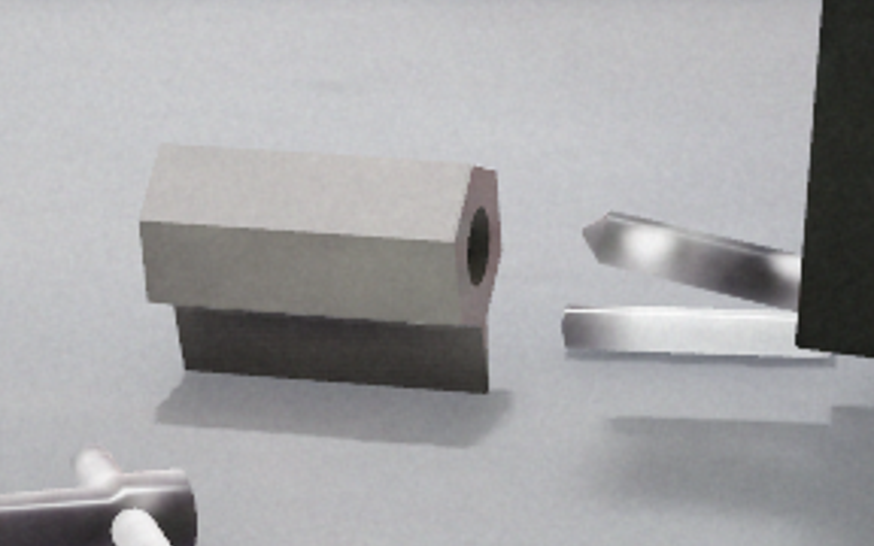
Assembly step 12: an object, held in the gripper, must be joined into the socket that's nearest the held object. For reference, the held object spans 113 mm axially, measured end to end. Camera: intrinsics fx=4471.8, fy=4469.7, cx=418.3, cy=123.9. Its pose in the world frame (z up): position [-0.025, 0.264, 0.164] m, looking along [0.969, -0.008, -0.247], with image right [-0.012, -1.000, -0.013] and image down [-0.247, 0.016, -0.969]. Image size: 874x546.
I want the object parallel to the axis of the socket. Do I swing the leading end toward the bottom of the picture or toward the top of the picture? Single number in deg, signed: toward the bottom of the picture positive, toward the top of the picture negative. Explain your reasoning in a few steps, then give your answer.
Leading end at (582, 231)
20 mm back along its center line: (720, 264)
If it were straight, that would be at (721, 240)
The difference has a component of 23.9 px toward the bottom of the picture
At about 7.19 px/mm, that's 23.9 / 7.19 = 3.3 mm
Its back end leans asin(3.3 / 20) = 9° that way, so its leading end points toward the top of the picture
Answer: +9
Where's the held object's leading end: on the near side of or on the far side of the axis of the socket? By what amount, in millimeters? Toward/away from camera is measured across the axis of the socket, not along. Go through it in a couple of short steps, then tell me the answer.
Leading end at (582, 231), socket at (478, 246)
Gap along the axis ≈ 14.4 mm
Pushed straight in, it lands at (483, 224)
Its miss has a component of 3.2 px to the far side
Scale that way ≈ 1.88 px/mm
Offset = 3.2 / 1.88 = 1.7 mm
Answer: 1.7 mm to the far side
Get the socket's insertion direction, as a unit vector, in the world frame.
[0.30, 0.95, 0.00]
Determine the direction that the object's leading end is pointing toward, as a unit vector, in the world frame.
[0.24, 0.95, 0.19]
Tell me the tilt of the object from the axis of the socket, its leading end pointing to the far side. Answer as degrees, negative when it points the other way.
-6
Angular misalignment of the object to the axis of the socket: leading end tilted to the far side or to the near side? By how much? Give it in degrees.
6° to the near side
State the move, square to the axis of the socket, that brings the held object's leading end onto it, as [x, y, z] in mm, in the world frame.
[-2.4, 0.7, -2.5]
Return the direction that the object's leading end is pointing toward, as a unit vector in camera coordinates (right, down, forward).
[-0.96, -0.23, 0.17]
